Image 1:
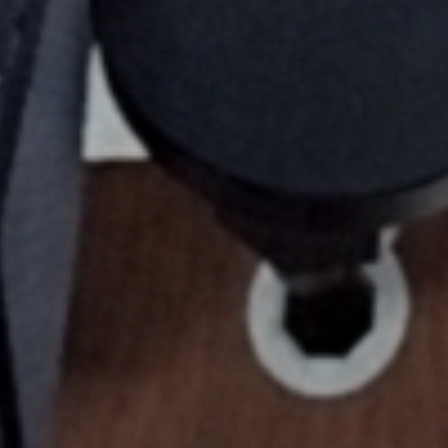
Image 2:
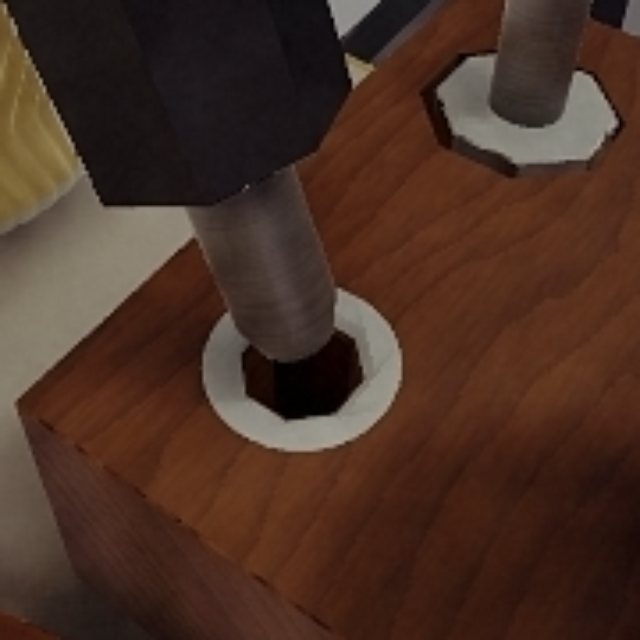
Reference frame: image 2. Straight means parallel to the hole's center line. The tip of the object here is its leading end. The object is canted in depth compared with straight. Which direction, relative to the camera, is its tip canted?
Toward the camera
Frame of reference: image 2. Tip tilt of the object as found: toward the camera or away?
As found, the tip is tilted 11° toward the camera.
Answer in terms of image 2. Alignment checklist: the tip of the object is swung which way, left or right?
right
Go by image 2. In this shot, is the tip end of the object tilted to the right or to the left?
It's tilted to the right.
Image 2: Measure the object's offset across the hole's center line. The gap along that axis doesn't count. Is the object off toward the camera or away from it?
toward
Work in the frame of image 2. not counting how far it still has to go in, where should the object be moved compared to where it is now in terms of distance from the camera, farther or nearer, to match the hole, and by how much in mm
farther, 1.8 mm
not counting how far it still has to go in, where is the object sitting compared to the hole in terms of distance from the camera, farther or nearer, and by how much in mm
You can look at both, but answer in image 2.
nearer, 1.8 mm
